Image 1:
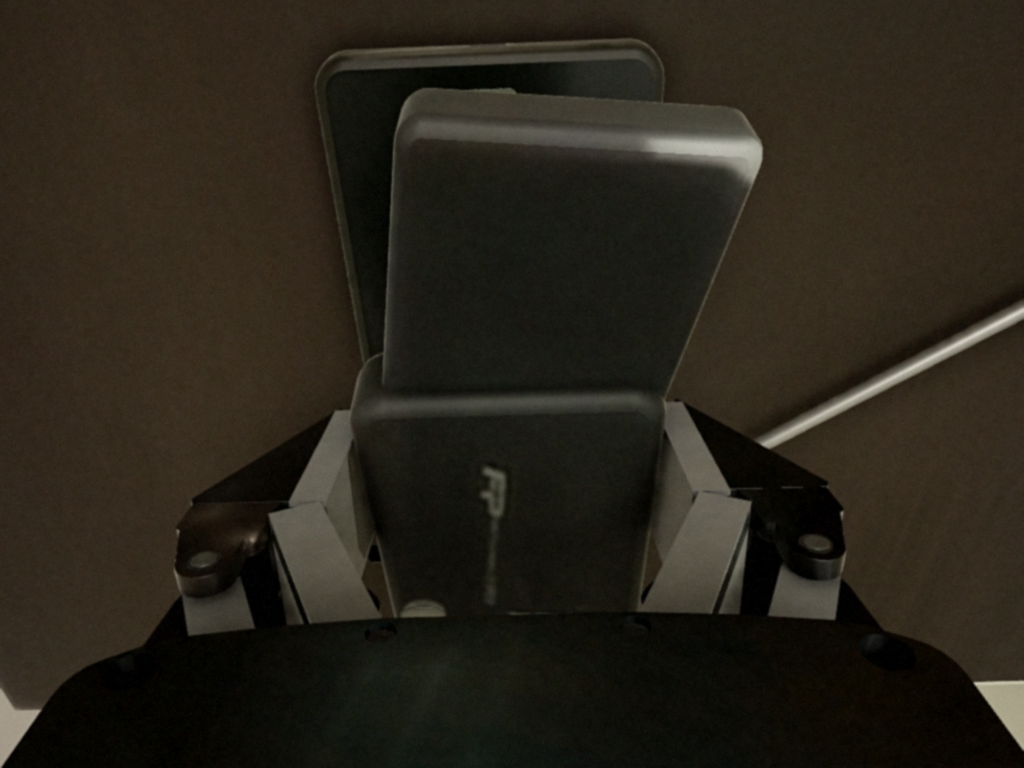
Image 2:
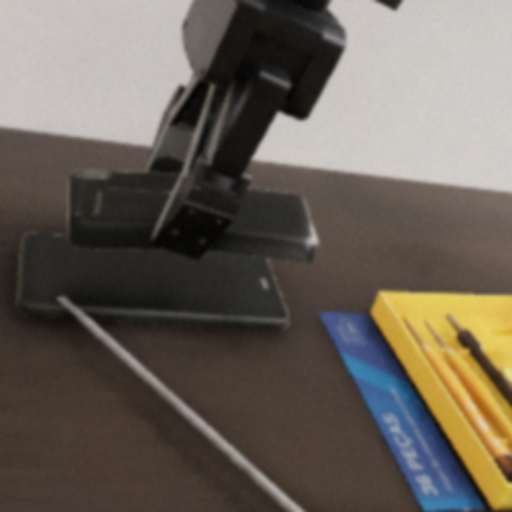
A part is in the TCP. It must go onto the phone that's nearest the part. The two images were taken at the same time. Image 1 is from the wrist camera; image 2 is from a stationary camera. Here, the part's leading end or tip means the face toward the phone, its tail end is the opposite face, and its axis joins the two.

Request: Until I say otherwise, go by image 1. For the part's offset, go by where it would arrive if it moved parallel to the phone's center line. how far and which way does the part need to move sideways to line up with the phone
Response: 3 mm left
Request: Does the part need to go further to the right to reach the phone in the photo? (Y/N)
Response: N
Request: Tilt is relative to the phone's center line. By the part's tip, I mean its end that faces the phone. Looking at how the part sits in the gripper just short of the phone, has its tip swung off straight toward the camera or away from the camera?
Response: Its tip has swung 5° toward the camera.
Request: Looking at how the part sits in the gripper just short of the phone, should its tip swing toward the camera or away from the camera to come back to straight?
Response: Its tip should swing 5° away from the camera.
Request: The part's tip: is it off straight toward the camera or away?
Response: Toward, by 5°.
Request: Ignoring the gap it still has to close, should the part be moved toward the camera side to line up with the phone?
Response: No
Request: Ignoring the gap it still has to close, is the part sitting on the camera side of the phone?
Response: Yes
